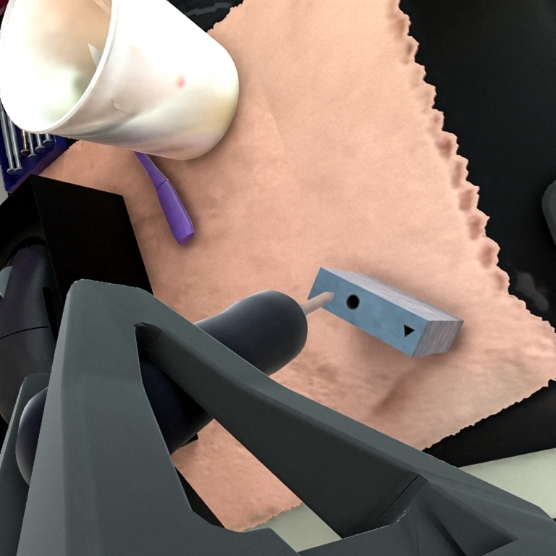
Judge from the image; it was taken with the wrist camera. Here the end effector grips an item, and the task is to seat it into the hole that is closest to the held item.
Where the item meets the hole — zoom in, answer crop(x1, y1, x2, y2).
crop(260, 230, 360, 330)
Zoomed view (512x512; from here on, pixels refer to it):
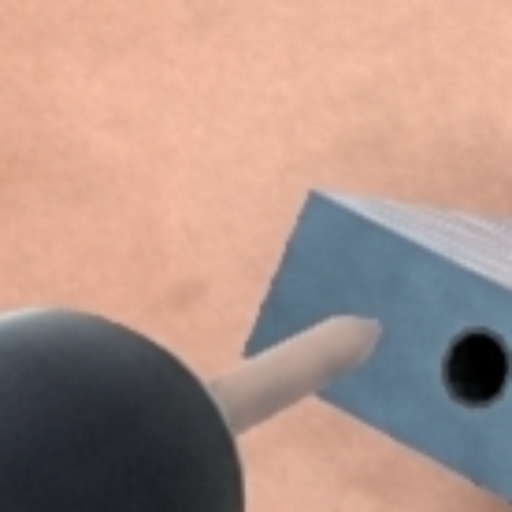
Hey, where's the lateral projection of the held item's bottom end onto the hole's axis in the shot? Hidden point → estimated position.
[394, 363]
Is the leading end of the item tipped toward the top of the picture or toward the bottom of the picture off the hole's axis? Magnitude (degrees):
Up, 11°
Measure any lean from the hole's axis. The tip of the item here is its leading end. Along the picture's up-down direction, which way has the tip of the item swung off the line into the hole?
Upward
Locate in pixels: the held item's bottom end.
[374, 327]
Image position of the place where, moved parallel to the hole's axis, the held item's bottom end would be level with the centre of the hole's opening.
[457, 333]
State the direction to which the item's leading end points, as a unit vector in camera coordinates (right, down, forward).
[0.38, -0.14, 0.92]
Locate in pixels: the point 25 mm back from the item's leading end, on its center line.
[266, 390]
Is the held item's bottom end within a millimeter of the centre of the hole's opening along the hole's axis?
No
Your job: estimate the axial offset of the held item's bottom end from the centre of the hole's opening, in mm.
13 mm
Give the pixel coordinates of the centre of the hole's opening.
[477, 368]
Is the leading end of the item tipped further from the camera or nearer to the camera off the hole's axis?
Further
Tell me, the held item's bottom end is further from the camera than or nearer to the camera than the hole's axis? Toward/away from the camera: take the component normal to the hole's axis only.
Further
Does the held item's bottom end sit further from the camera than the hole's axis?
Yes
